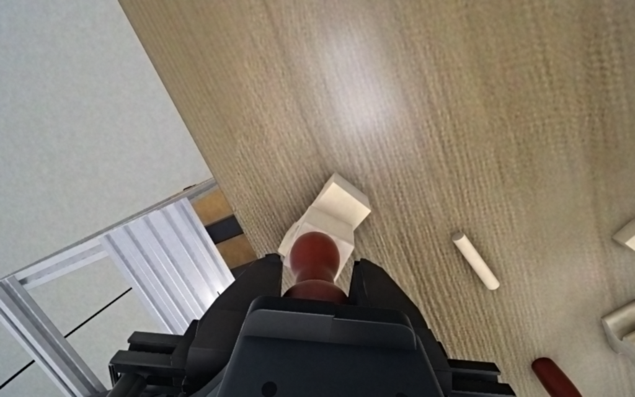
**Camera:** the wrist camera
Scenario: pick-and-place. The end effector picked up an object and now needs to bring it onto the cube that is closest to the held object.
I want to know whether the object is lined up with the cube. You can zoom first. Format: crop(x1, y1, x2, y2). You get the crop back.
crop(220, 180, 370, 330)
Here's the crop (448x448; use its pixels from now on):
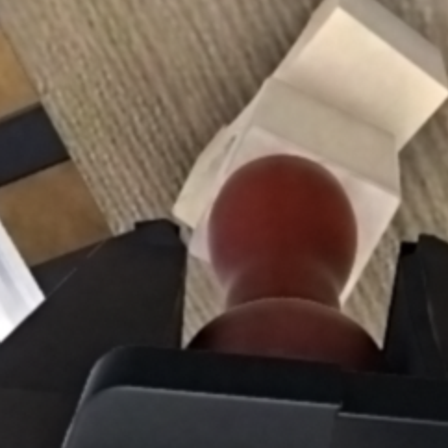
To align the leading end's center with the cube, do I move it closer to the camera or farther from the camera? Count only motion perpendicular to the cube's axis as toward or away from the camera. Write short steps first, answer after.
Leading end at (282, 215), cube at (292, 228)
Gap along the axis ≈ 3.1 mm
Pushed straight on, it lands at (284, 206)
Its miss has a component of 19.9 px closer to the camera
Scale that way ≈ 5.02 px/mm
Offset = 19.9 / 5.02 = 4.0 mm
Answer: farther
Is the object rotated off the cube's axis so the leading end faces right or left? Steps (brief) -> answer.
Leading end at (282, 215)
30 mm back along its center line: (282, 322)
If it were straight, that would be at (258, 319)
The difference has a component of 23.5 px right
At about 7.25 px/mm, that's 23.5 / 7.25 = 3.2 mm
Its tail end leans asin(3.2 / 30) = 6° that way, so its leading end points left
Answer: left
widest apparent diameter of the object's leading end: 139 px
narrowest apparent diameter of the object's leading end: 123 px
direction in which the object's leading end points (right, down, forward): [-0.01, -0.31, 0.95]
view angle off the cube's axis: 30°
